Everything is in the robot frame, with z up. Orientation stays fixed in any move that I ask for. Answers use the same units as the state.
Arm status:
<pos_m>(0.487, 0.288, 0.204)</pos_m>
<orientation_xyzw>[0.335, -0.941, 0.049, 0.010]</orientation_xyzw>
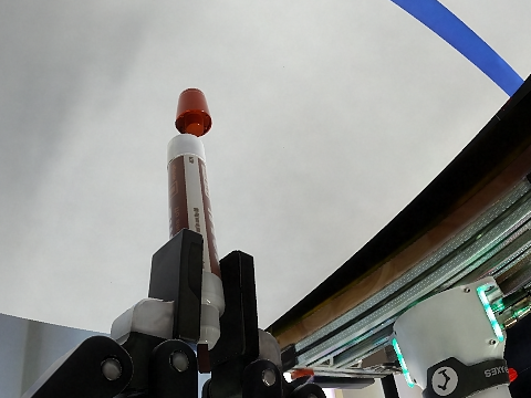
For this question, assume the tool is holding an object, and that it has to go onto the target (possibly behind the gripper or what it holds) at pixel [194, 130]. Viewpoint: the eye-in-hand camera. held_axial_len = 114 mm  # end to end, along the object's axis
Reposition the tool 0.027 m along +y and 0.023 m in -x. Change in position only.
(-0.023, 0.027, 0.000)
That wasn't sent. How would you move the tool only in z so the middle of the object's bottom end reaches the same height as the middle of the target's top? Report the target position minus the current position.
(0.000, 0.000, -0.013)
